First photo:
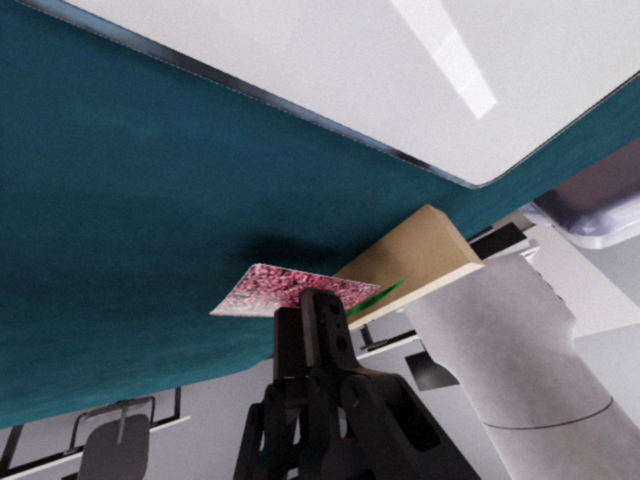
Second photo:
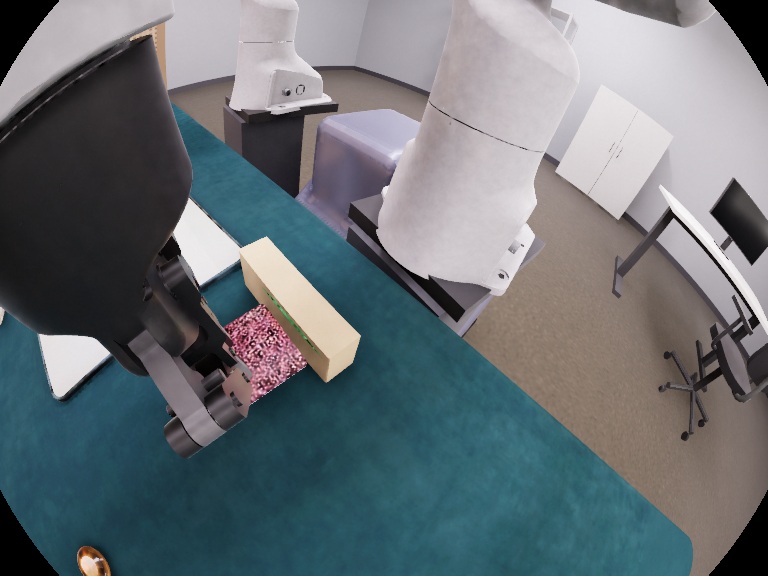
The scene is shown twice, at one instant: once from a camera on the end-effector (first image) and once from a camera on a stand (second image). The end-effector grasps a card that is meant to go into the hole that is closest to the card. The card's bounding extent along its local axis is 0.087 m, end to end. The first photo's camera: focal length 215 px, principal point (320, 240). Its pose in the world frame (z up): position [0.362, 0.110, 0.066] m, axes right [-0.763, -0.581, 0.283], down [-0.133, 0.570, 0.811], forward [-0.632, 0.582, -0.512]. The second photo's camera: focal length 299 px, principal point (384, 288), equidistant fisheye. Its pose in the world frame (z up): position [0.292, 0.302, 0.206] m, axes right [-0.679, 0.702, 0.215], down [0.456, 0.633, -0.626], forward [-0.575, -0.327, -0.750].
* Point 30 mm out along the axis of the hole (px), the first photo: (334, 308)
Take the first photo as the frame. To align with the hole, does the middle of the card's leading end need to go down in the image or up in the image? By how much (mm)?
Down, 0.8 mm
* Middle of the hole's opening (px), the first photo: (364, 305)
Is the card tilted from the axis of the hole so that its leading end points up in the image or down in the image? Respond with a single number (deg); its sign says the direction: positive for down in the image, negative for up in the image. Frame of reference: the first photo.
6
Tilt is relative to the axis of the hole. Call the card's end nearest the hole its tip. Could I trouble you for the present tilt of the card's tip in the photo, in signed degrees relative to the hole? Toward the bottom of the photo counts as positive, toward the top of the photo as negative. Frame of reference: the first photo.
+6°
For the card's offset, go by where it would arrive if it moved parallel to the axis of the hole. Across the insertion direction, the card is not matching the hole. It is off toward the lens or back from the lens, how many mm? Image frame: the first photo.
Back from the lens, 4.9 mm.
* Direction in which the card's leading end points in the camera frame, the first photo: [0.76, 0.24, 0.60]
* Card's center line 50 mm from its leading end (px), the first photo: (293, 300)
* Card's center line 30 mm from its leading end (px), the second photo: (246, 355)
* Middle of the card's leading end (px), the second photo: (284, 331)
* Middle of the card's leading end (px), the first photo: (352, 305)
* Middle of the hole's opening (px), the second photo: (289, 318)
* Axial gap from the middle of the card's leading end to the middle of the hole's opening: 7.7 mm
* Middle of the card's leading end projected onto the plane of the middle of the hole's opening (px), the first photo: (359, 304)
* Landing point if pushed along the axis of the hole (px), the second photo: (293, 325)
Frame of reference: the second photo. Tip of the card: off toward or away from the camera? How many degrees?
Toward, 6°
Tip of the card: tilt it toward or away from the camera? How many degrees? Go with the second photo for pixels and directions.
Away, 6°
